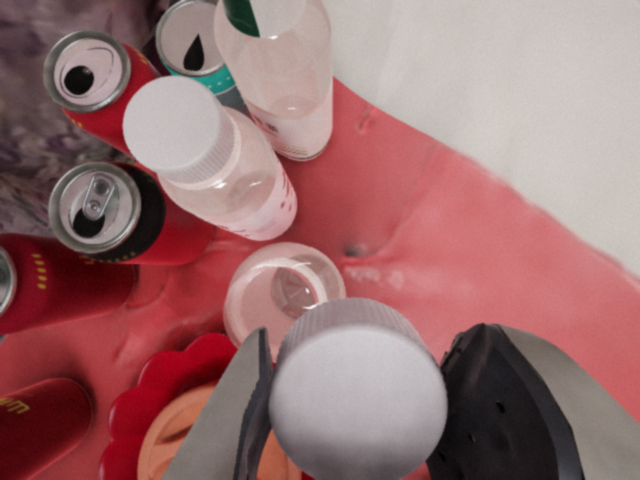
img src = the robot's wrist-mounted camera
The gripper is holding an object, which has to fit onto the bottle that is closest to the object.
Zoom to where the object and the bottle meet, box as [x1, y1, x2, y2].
[120, 90, 510, 480]
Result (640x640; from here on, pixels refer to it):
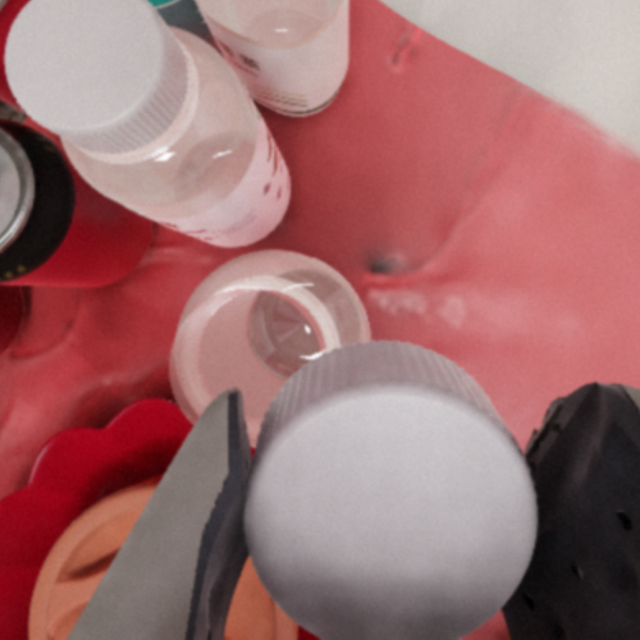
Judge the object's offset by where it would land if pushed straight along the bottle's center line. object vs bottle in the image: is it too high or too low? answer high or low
low
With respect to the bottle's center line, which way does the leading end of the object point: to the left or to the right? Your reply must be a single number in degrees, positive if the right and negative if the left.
-1
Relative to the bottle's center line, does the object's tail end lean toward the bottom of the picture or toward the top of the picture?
Down
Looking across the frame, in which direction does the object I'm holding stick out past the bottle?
To the right.
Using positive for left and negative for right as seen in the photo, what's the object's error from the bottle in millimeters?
-29.4 mm
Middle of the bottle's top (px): [257, 357]
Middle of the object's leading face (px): [379, 458]
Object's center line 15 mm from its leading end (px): [389, 515]
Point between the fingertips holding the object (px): [380, 390]
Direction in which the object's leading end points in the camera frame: [0.01, -0.13, 0.99]
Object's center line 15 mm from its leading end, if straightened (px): [386, 491]
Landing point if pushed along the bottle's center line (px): [369, 402]
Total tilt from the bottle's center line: 13°
